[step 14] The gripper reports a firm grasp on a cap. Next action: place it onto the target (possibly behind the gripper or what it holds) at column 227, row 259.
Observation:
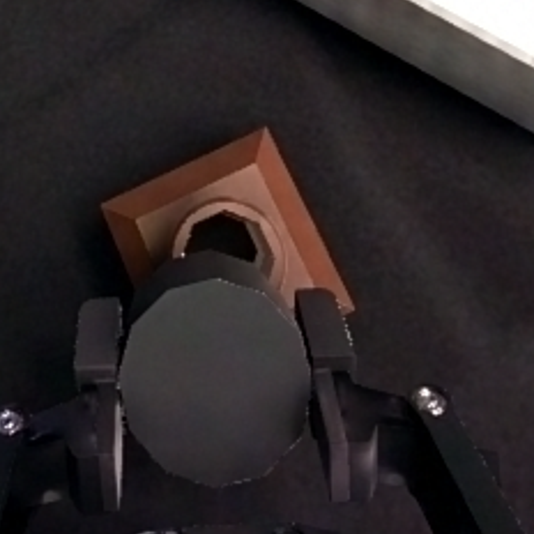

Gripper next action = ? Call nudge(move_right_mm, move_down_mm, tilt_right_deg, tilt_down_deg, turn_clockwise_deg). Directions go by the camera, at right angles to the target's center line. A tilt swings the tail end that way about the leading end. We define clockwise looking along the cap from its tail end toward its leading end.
nudge(4.6, -14.9, -2, -11, 0)
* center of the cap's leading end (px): x=208, y=339
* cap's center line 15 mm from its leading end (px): x=212, y=366
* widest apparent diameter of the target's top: 124 px
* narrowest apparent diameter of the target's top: 114 px
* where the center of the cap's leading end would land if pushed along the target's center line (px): x=208, y=336
